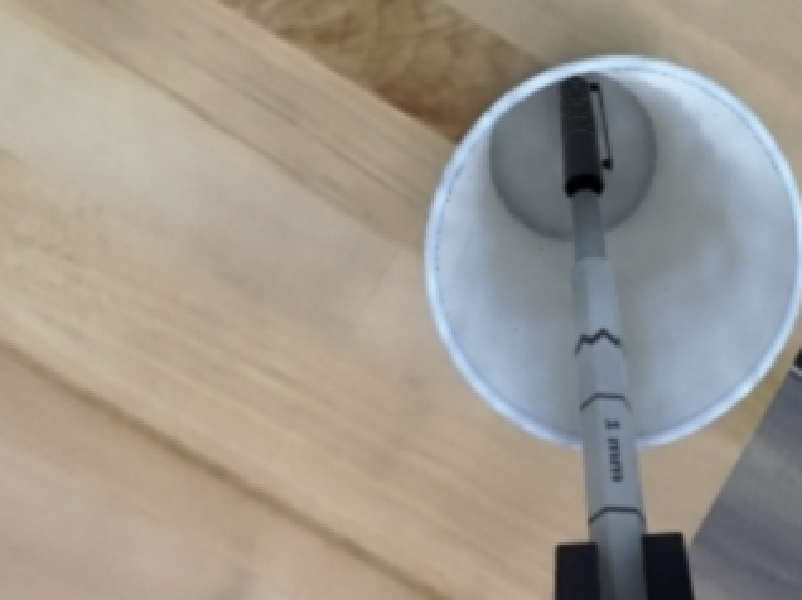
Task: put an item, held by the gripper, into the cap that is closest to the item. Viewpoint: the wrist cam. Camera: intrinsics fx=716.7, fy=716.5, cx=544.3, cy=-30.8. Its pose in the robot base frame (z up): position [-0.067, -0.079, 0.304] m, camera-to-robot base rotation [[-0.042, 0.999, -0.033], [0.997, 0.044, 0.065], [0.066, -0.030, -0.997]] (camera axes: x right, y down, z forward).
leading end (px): [585, 201]
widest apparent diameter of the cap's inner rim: 34 px
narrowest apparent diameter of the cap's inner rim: 24 px
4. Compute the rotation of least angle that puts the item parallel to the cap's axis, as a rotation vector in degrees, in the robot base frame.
[-1, 7, 1]
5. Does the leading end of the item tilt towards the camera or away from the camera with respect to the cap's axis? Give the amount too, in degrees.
7° away
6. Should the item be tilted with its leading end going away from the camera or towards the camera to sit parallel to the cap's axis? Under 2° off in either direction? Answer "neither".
towards
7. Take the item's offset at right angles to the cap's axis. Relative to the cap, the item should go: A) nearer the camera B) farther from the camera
A
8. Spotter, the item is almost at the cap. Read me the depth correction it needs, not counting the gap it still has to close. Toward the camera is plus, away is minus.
+2.9 mm
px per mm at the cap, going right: 3.3
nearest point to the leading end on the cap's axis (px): [585, 194]
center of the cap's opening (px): [584, 188]
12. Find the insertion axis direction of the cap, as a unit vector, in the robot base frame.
[-0.53, 0.00, -0.85]
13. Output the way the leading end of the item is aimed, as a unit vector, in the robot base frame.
[-0.43, 0.02, -0.90]
